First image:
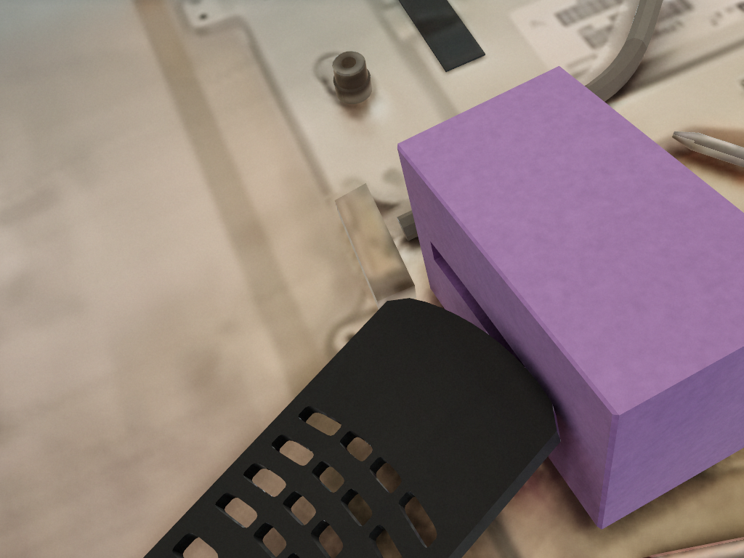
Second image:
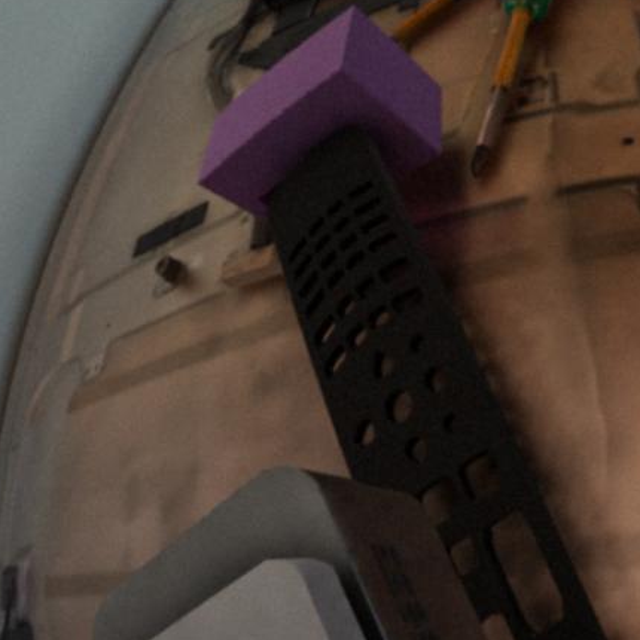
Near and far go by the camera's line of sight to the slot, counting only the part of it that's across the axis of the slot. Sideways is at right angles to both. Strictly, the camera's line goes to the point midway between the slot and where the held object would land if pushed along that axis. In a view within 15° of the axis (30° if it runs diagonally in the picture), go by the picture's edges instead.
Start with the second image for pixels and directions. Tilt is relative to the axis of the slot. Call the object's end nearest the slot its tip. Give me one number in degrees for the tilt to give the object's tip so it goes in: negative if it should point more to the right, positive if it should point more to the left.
-18°
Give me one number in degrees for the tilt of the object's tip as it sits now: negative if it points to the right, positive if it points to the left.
+18°
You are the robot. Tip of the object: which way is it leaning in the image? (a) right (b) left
b
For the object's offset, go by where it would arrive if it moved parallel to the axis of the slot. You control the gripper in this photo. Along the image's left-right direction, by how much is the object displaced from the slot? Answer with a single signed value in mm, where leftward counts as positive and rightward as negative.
-0.8 mm
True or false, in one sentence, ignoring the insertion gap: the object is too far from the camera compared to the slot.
False, it is not too far from the camera.
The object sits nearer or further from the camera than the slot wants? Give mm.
Nearer, 10.9 mm.
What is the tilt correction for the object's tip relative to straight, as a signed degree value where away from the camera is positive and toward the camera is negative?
-8°
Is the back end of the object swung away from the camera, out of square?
No
